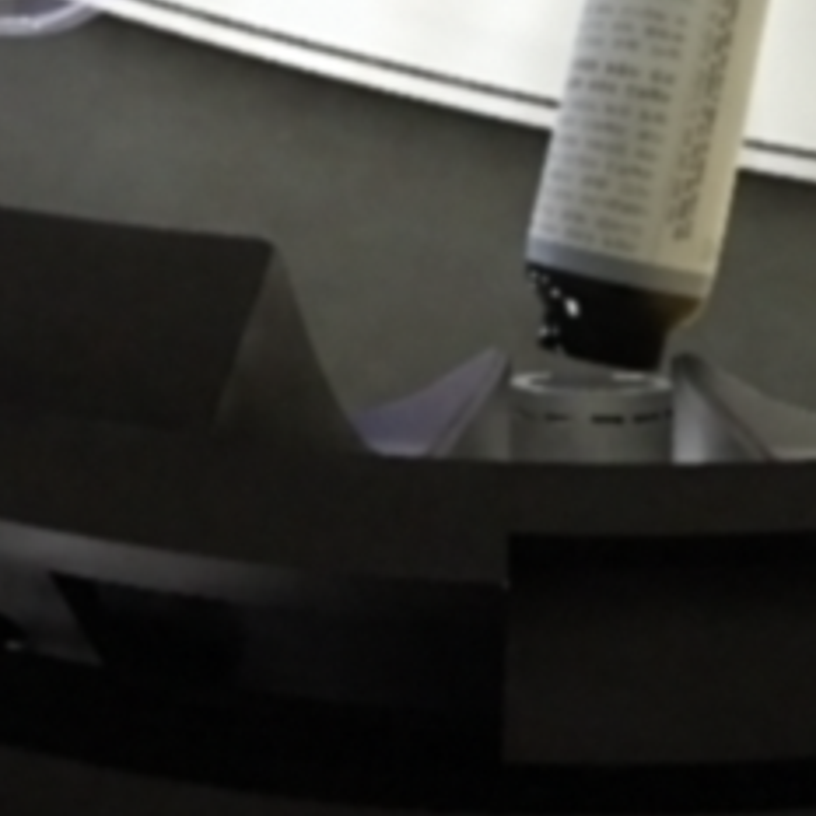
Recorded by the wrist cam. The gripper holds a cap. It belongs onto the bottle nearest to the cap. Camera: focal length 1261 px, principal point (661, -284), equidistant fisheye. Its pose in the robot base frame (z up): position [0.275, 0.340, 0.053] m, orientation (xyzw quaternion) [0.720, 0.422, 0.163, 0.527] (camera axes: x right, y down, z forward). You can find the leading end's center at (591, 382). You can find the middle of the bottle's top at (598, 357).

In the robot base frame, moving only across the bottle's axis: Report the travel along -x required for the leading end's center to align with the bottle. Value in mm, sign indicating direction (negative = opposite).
0.3
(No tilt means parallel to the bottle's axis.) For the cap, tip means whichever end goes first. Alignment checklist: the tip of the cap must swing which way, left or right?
right
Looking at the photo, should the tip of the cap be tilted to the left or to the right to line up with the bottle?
To the right.
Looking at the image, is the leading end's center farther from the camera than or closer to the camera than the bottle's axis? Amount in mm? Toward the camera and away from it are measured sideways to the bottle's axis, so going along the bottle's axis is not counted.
Hard to tell from this view: somewhere between 15.0 mm closer and 4.0 mm farther. I'd look again from closer, or from another side.
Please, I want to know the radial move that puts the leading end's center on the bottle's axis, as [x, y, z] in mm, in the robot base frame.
[-0.3, 0.4, 0.0]
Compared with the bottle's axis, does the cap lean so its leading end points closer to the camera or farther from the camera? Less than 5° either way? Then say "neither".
neither
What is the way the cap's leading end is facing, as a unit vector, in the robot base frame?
[-0.13, -0.15, -0.98]
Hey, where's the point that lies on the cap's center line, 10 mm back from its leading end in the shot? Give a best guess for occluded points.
(590, 456)
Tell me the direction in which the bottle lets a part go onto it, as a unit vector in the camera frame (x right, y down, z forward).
[0.21, -0.90, 0.39]
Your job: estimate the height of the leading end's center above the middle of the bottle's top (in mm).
3.5
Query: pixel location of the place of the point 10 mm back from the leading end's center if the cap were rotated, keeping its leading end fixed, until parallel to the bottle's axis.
(575, 455)
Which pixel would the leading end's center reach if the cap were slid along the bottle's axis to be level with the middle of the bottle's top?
(597, 357)
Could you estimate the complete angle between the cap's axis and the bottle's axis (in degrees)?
12
